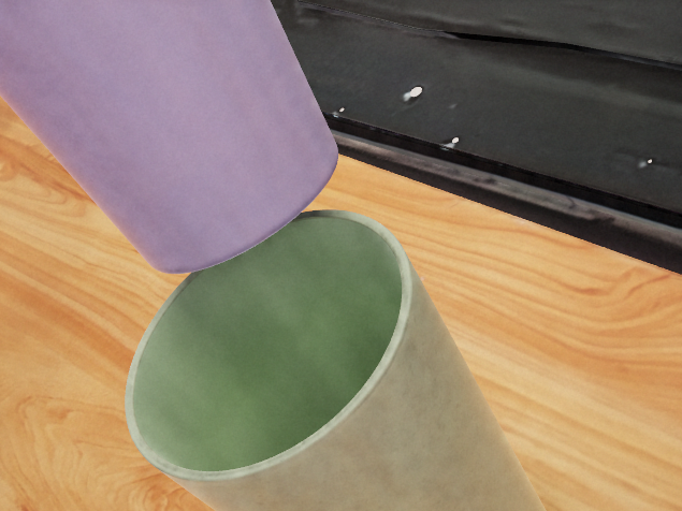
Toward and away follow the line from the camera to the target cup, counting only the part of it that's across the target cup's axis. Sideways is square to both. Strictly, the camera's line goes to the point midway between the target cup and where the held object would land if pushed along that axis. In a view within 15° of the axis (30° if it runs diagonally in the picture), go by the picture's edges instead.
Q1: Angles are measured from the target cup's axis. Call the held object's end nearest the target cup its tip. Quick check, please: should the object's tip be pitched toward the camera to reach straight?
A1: No

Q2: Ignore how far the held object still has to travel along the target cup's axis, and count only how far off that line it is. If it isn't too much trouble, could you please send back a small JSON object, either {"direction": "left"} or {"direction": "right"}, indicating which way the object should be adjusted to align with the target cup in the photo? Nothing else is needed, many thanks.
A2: {"direction": "left"}

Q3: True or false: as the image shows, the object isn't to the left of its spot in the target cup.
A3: True

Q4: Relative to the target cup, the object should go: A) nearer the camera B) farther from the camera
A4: A

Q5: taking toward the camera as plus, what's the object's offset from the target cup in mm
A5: -32.5 mm

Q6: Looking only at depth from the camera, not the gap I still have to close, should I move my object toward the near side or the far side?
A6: Toward the near side.
